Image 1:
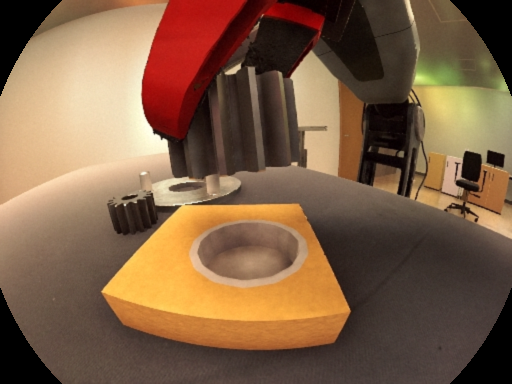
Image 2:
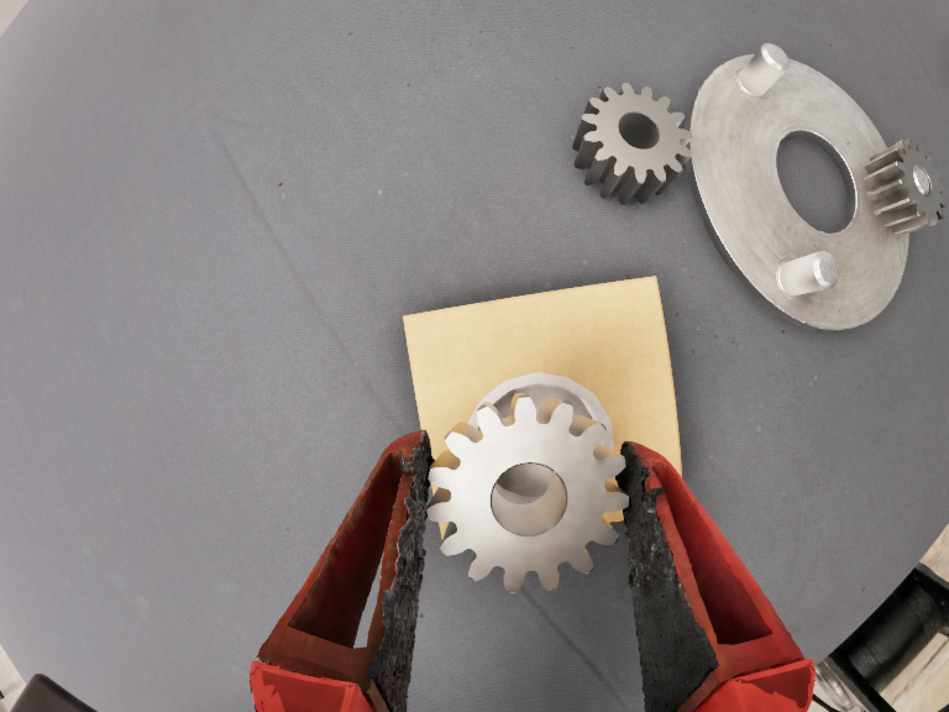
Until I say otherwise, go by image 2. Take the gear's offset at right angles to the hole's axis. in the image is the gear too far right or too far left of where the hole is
too far left

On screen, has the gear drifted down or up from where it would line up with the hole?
Up

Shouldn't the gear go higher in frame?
No

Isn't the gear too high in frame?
Yes

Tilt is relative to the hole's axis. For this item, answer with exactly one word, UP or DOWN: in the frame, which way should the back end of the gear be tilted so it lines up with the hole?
DOWN

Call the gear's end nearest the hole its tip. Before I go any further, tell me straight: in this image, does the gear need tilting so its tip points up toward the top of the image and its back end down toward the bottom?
Yes

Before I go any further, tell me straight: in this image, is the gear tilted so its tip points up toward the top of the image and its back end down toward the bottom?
No
